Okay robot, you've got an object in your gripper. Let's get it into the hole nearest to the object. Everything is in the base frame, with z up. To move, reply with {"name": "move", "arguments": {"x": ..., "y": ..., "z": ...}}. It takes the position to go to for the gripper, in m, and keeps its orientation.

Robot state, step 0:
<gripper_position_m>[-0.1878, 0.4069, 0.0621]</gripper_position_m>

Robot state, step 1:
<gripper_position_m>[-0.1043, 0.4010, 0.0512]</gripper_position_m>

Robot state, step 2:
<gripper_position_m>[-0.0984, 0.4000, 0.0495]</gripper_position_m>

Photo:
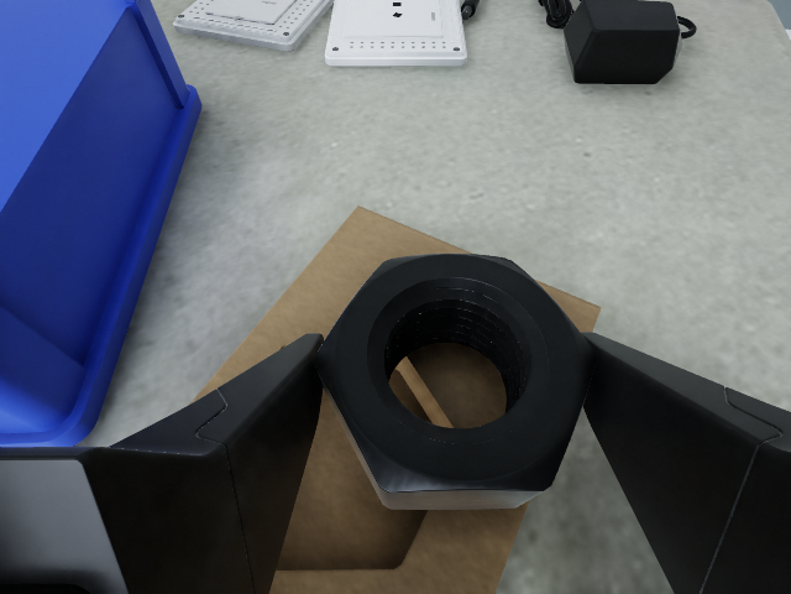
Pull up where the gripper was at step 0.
[-0.1878, 0.4069, 0.0621]
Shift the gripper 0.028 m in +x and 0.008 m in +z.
{"name": "move", "arguments": {"x": -0.0704, "y": 0.4000, "z": 0.0575}}
